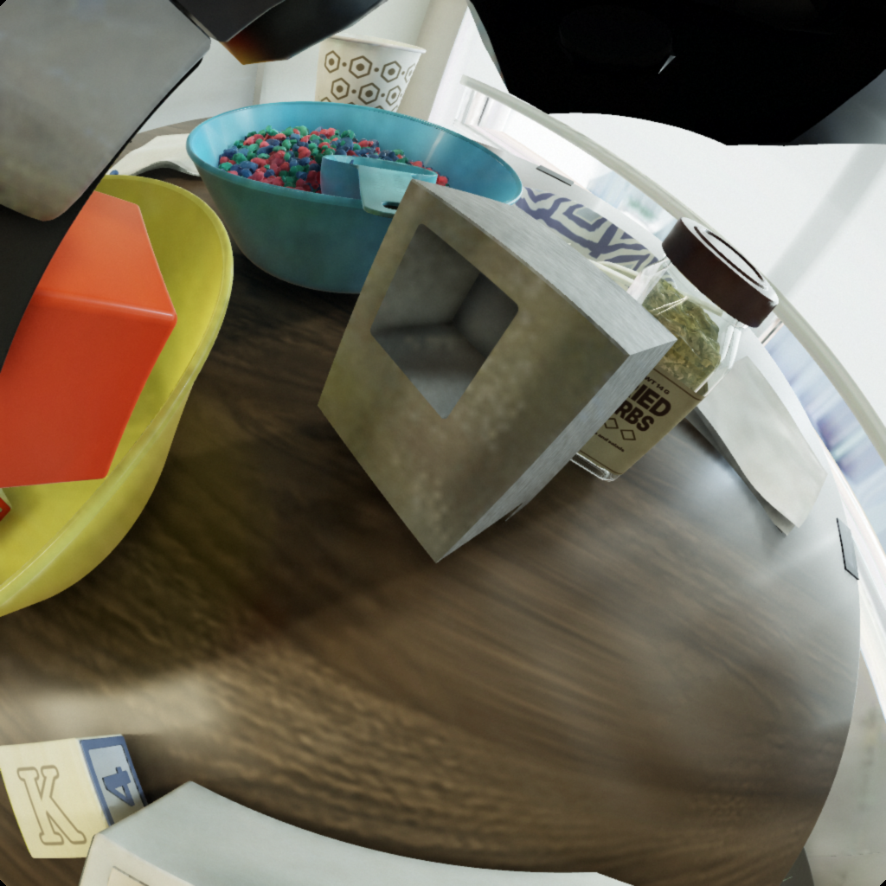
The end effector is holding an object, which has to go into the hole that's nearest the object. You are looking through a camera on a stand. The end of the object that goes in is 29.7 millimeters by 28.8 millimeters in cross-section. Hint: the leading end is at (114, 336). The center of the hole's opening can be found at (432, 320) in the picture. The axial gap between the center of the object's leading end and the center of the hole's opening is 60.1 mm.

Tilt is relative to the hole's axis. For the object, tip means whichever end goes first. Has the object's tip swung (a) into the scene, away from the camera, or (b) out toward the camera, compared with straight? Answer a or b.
a
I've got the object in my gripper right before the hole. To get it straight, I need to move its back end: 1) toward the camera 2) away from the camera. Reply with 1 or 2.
2
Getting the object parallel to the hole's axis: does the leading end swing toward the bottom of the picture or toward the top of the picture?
up
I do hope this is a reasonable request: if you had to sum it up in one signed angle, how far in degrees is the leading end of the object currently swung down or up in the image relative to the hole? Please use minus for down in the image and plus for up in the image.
-16°
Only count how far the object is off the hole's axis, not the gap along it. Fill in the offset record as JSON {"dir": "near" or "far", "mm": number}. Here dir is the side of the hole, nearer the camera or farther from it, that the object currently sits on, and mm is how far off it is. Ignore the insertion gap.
{"dir": "far", "mm": 5.7}
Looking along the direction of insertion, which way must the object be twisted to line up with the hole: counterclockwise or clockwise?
counterclockwise
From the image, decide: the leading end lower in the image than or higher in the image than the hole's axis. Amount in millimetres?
5.0 mm higher
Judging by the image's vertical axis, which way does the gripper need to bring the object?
Down
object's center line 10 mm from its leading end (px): (52, 328)
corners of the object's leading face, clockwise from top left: (141, 203), (184, 317), (108, 481), (75, 348)
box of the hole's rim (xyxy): [368, 221, 521, 421]
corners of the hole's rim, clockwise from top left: (420, 221), (521, 306), (444, 421), (368, 333)
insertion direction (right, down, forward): [0.65, -0.27, 0.71]
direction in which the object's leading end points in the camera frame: [0.40, -0.03, 0.91]
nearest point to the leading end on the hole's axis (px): (124, 371)
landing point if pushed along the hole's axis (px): (411, 299)
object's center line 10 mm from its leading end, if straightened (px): (51, 351)
